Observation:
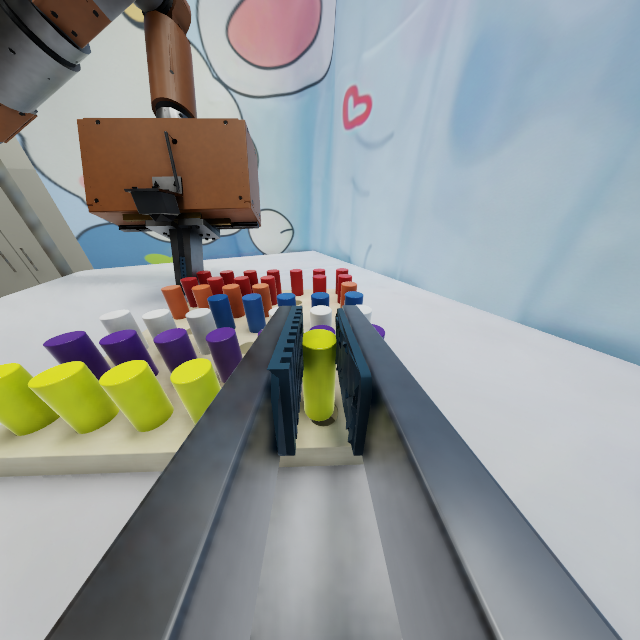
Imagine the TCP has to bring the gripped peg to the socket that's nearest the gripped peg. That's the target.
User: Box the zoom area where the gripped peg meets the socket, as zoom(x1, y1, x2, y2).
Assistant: zoom(210, 300, 370, 460)
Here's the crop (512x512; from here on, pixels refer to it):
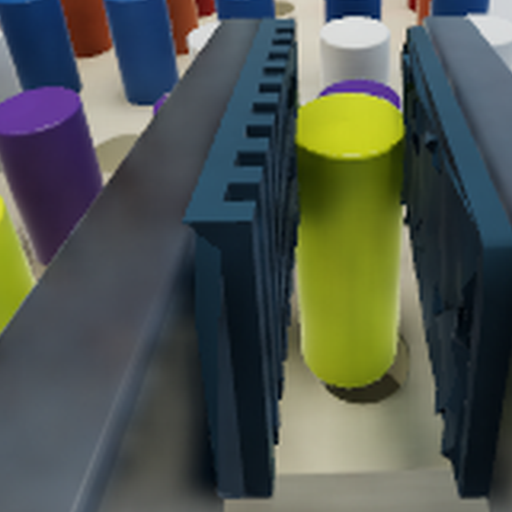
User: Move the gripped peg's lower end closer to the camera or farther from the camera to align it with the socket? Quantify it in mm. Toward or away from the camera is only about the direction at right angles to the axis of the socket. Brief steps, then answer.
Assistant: Lower end at (349, 345), socket at (362, 357)
Gap along the axis ≈ 0.4 mm
Pushed straight in, it lands at (349, 347)
Its miss has a component of 10.5 px farther from the camera
Scale that way ≈ 5.99 px/mm
Offset = 10.5 / 5.99 = 1.8 mm
Answer: closer, 1.8 mm
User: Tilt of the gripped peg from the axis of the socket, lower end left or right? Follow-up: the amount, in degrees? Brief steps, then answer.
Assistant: Lower end at (349, 345)
30 mm back along its center line: (348, 188)
If it were straight, that would be at (346, 191)
The difference has a component of 2.4 px right
At about 7.82 px/mm, that's 2.4 / 7.82 = 0.3 mm
Its upper end leans asin(0.3 / 30) = 1° that way, so its lower end points left
Answer: left, 1°
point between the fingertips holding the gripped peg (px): (346, 108)
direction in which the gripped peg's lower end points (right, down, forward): [0.00, 0.89, 0.46]
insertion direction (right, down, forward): [0.01, 0.88, 0.48]
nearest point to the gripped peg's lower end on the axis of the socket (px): (362, 355)
